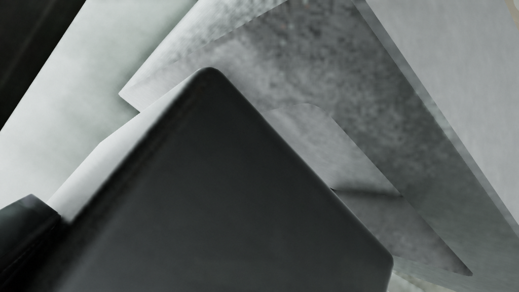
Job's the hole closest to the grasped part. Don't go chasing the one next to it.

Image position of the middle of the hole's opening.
[310, 194]
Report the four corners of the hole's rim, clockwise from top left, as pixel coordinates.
[175, 123], [318, 102], [482, 283], [307, 230]
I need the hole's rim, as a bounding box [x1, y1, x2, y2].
[175, 102, 482, 283]
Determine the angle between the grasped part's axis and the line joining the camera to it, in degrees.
66 degrees
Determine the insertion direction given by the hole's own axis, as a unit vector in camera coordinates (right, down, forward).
[0.50, -0.80, 0.33]
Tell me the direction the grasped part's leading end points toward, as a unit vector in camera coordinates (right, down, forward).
[0.41, -0.75, 0.53]
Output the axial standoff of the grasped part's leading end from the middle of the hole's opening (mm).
11 mm
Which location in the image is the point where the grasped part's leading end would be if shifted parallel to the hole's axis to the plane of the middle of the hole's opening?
[255, 159]
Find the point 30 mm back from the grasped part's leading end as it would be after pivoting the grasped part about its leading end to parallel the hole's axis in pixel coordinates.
[180, 279]
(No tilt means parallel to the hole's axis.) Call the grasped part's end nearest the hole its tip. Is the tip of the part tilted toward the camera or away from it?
away
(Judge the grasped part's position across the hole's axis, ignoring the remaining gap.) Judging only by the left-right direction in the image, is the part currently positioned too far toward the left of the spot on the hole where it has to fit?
Yes
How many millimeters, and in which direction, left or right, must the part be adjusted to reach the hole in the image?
21 mm, right
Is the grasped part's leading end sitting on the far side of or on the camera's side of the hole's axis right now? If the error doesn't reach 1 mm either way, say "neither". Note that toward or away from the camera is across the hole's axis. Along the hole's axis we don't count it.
Camera's side
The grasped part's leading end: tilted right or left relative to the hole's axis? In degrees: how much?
Left, 4 degrees
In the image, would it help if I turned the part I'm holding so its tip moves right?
Yes
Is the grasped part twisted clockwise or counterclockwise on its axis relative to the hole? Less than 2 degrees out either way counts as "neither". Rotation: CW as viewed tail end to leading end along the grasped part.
neither
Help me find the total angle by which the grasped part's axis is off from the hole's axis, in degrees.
13 degrees
